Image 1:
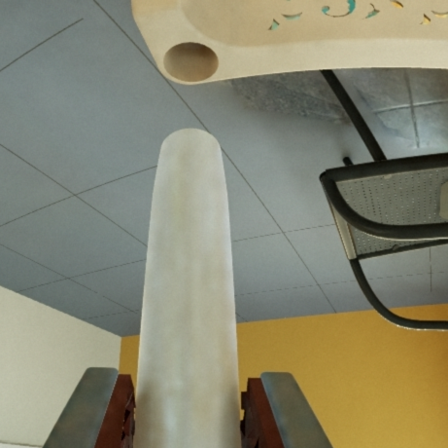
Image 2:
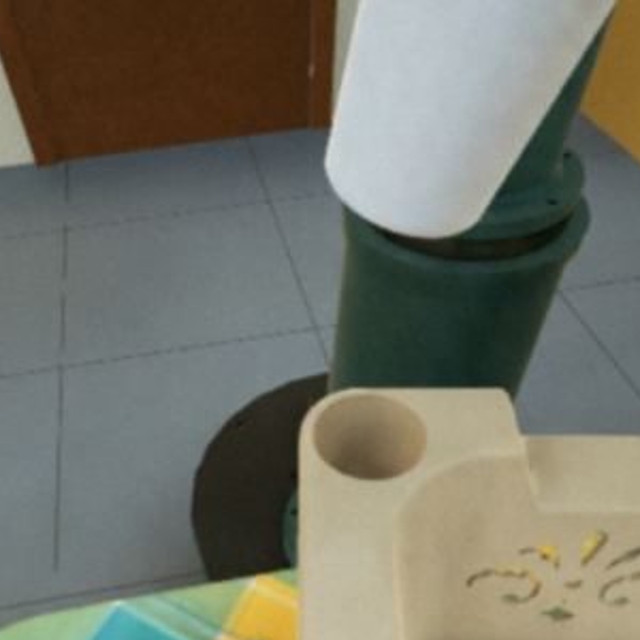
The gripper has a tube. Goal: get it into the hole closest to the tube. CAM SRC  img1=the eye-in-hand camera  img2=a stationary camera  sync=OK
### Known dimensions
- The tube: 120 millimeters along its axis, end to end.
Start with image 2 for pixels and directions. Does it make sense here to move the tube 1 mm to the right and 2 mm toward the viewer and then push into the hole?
No. That move goes the wrong way. Tilt the tube's rear end 14 deg to the left and 4 deg away from the viewer, pivoting on its leading end. Move the tube 1 mm to the right and 2 mm away from the viewer. Then guide it straight in.
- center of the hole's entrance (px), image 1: (190, 62)
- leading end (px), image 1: (190, 151)
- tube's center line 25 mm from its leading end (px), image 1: (189, 219)
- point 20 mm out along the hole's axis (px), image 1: (187, 107)
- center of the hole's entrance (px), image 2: (369, 435)
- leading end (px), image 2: (403, 184)
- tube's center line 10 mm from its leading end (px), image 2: (454, 60)
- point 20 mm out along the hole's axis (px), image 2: (388, 317)
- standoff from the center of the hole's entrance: 36 mm
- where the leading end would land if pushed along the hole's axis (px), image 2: (364, 443)
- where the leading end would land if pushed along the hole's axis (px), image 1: (196, 63)
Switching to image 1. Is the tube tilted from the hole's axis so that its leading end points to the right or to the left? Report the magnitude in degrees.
1 deg left
